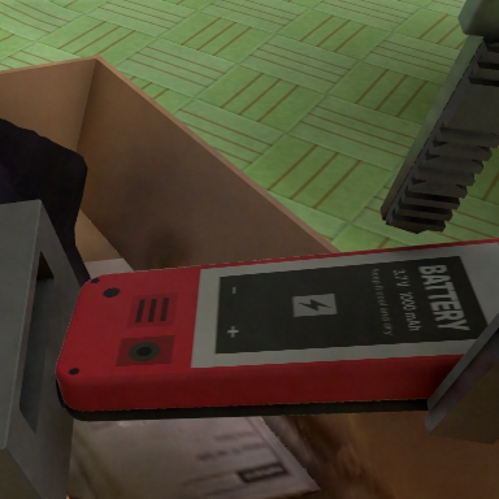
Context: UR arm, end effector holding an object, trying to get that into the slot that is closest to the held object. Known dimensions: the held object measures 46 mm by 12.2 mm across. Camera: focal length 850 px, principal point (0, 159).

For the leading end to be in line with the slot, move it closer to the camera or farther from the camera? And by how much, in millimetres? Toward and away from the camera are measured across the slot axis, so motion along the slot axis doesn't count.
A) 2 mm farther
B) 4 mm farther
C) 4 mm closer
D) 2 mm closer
C

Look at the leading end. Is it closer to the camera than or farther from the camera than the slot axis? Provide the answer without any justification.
farther

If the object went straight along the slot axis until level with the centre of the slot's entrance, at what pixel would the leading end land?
(43, 345)

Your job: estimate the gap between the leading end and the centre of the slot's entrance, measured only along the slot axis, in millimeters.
8

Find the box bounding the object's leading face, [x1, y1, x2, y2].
[50, 279, 91, 416]

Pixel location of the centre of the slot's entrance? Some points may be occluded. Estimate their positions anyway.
(38, 337)

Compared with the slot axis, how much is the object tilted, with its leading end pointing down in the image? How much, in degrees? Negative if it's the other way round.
0

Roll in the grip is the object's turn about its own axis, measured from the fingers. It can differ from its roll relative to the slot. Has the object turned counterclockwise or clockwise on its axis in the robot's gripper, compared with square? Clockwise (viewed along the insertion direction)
clockwise

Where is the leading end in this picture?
(72, 343)

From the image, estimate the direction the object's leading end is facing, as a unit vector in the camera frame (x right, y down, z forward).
[-0.93, 0.14, 0.34]

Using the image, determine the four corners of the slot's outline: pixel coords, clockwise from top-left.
(40, 248), (54, 278), (35, 436), (18, 408)

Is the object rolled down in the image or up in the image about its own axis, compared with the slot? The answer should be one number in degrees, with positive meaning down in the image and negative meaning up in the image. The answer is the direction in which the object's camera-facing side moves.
-21

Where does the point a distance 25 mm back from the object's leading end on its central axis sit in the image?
(171, 336)

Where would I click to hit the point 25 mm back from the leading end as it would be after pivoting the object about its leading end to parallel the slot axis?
(171, 336)
